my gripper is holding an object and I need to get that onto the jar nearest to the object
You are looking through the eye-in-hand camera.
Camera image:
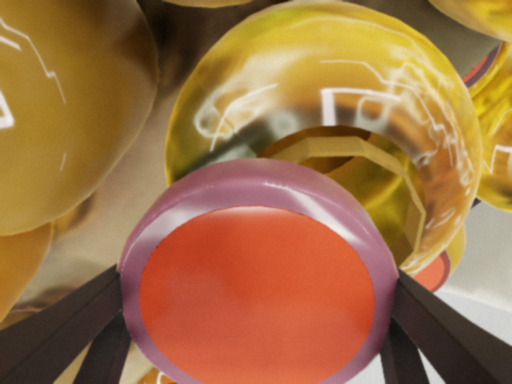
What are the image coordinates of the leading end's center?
x=257, y=276

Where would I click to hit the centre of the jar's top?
x=330, y=234

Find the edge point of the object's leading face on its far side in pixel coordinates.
x=271, y=368

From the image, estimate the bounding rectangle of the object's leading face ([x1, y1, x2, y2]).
[133, 158, 385, 368]

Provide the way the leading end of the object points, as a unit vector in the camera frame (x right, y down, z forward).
[0.04, -0.40, 0.92]

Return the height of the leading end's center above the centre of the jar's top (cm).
2.2

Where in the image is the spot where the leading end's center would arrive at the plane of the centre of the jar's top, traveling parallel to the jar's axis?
x=259, y=231

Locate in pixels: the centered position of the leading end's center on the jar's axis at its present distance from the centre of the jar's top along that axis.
x=341, y=280

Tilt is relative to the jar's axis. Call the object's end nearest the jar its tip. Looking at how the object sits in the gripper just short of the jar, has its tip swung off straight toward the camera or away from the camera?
Its tip has swung 6.6° away from the camera.

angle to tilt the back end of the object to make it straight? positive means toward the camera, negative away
-6.6°

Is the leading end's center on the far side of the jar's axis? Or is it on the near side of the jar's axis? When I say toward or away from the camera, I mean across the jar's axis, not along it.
near side

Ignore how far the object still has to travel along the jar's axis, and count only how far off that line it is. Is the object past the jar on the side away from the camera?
No

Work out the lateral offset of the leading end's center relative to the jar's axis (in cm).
2.4
